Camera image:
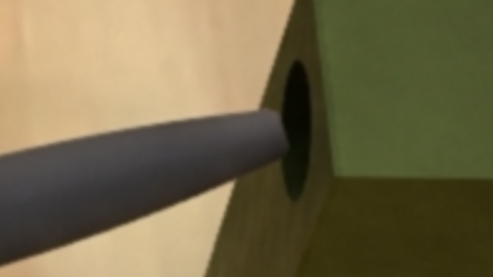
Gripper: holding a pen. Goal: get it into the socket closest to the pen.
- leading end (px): x=284, y=130
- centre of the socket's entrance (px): x=295, y=131
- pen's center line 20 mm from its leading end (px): x=68, y=193
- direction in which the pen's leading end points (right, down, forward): [0.95, -0.27, -0.15]
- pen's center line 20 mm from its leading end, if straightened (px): x=60, y=128
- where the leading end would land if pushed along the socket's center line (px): x=314, y=131

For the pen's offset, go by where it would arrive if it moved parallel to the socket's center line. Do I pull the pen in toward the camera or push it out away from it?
Push it out away from the camera, 7.9 mm.

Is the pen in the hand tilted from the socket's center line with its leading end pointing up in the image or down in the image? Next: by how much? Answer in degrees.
up, 17 degrees

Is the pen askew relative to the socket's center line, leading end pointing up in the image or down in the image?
up

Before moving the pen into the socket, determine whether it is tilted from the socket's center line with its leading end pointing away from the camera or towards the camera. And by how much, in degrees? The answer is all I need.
towards, 11 degrees

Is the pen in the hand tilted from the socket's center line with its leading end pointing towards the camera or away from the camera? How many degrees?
towards, 11 degrees
